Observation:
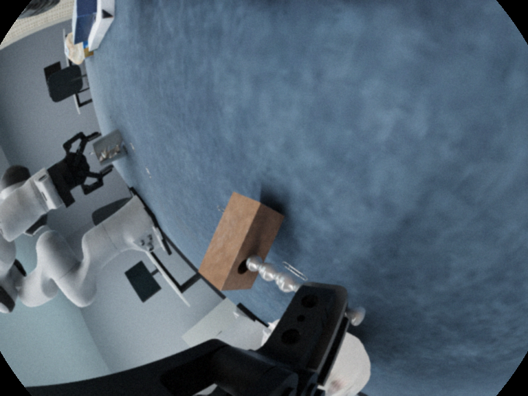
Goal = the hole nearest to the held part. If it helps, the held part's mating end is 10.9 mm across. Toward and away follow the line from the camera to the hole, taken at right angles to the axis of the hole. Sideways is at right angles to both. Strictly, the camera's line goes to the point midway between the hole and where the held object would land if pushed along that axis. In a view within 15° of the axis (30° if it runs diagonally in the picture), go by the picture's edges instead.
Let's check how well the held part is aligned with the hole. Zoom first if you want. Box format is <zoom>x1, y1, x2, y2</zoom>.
<zoom>210, 220, 310, 320</zoom>
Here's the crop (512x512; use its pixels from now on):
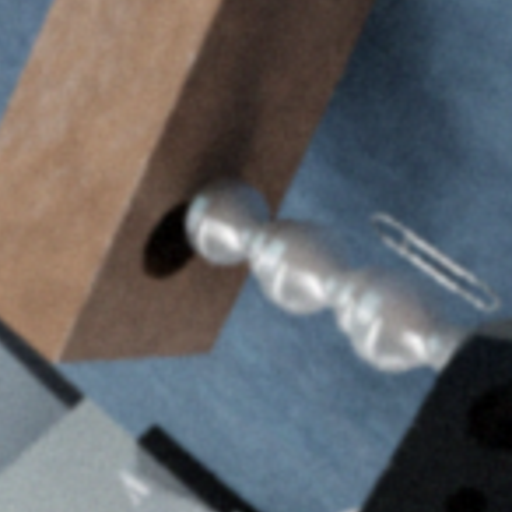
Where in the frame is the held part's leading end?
[218, 216]
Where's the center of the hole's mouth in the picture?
[175, 240]
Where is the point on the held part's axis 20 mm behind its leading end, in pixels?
[315, 272]
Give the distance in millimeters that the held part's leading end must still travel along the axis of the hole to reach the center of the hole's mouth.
2.3 mm
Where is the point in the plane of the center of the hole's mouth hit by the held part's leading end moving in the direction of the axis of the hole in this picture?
[205, 208]
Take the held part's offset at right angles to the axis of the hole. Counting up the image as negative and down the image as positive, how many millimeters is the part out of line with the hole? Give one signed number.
-5.6 mm
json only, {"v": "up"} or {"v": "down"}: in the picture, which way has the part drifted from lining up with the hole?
{"v": "up"}
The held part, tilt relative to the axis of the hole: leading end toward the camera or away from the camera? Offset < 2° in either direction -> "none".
away
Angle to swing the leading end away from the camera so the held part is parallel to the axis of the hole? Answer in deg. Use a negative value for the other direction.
-18
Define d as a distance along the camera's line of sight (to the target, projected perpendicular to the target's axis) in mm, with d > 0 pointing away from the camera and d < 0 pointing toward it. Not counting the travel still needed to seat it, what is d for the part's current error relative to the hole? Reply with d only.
1.8
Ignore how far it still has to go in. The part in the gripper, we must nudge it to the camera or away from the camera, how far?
To the camera, 1.8 mm.
